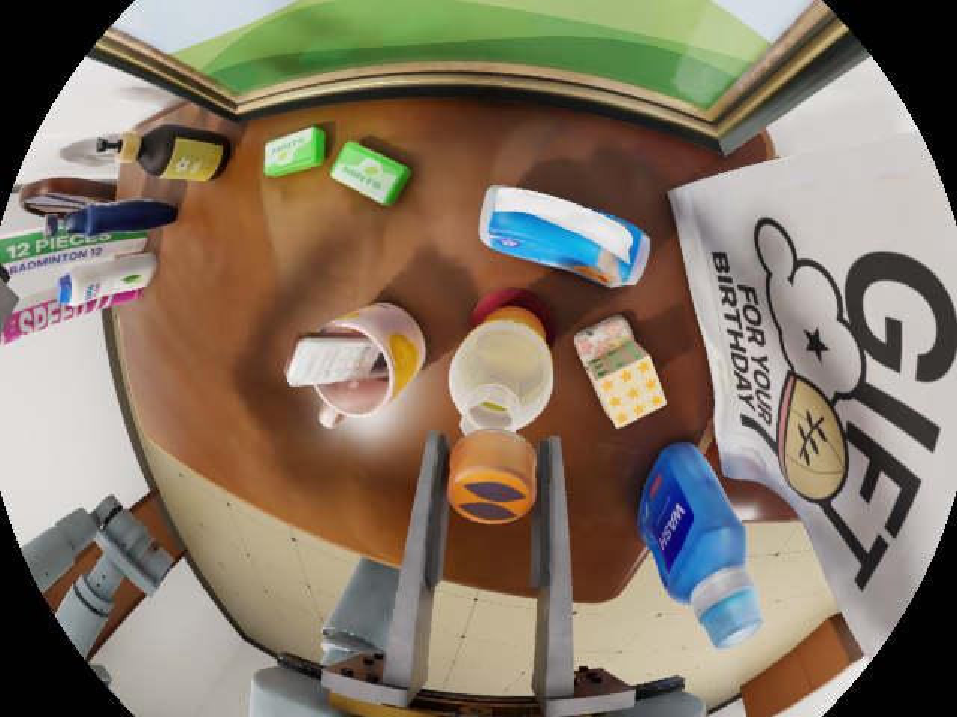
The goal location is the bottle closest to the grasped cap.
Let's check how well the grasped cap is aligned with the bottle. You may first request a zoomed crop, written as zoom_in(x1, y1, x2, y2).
zoom_in(420, 350, 580, 510)
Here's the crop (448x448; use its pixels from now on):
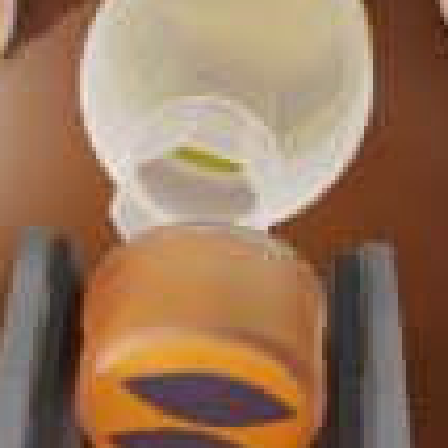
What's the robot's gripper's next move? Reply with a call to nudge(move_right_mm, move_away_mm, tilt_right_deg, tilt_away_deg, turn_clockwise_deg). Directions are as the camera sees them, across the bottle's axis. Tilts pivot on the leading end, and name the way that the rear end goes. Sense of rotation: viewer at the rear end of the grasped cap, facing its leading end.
nudge(-5.7, 2.7, -6, -5, 0)
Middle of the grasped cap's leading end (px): [205, 314]
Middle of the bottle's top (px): [190, 213]
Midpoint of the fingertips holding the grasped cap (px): [206, 287]
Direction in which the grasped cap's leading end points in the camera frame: [0.07, -0.41, 0.91]
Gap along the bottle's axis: 31.5 mm
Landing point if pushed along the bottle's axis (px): [226, 207]
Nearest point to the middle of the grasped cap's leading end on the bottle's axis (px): [162, 320]
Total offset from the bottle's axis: 6.3 mm
